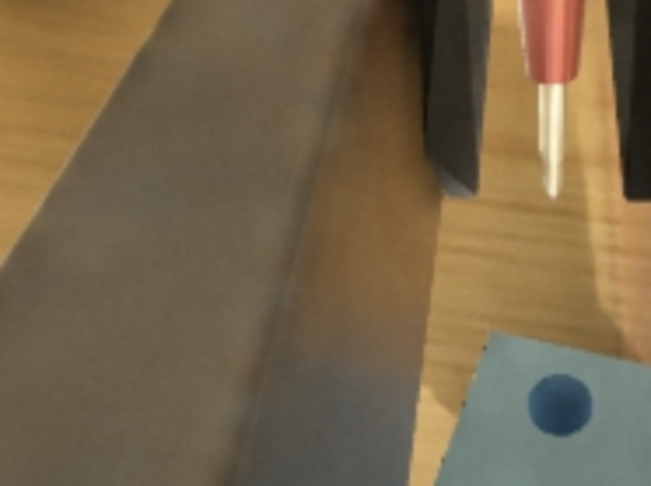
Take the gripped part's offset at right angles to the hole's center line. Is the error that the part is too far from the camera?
Yes
